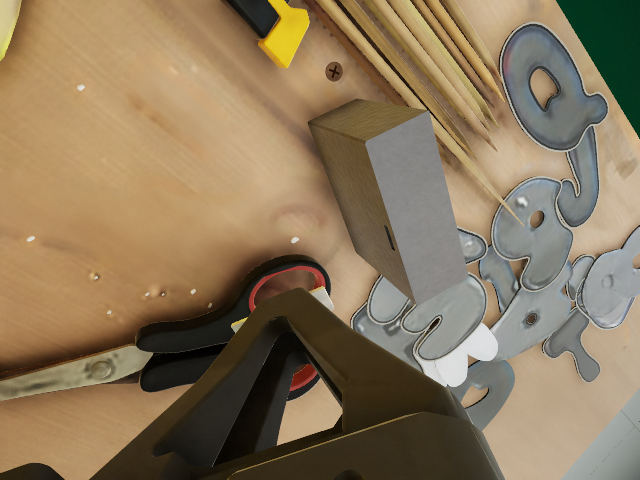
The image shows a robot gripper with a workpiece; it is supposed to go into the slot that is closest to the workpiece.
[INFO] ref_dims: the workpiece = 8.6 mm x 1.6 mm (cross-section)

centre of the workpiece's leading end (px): [329, 297]
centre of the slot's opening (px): [389, 238]
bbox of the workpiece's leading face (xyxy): [323, 284, 335, 309]
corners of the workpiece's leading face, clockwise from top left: [323, 284], [334, 306], [335, 309], [324, 287]
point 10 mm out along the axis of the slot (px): [362, 252]
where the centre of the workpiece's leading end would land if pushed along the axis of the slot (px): [405, 255]
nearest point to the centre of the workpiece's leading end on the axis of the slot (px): [316, 277]
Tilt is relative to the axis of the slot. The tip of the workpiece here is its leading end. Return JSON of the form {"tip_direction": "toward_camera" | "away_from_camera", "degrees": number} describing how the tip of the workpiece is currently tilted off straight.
{"tip_direction": "toward_camera", "degrees": 12.2}
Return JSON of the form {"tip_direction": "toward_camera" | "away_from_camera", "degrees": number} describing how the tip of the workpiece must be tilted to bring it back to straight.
{"tip_direction": "away_from_camera", "degrees": 12.2}
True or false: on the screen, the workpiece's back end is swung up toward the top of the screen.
True
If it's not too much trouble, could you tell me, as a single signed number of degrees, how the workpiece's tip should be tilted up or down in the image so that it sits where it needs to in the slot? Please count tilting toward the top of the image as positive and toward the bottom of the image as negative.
+6.0°
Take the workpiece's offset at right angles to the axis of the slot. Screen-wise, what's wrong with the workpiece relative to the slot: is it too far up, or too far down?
It's too far down on the screen.
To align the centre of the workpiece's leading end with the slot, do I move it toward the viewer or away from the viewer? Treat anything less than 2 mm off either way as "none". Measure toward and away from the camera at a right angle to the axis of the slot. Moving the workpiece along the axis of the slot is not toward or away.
away
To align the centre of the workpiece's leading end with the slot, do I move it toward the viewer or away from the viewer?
away
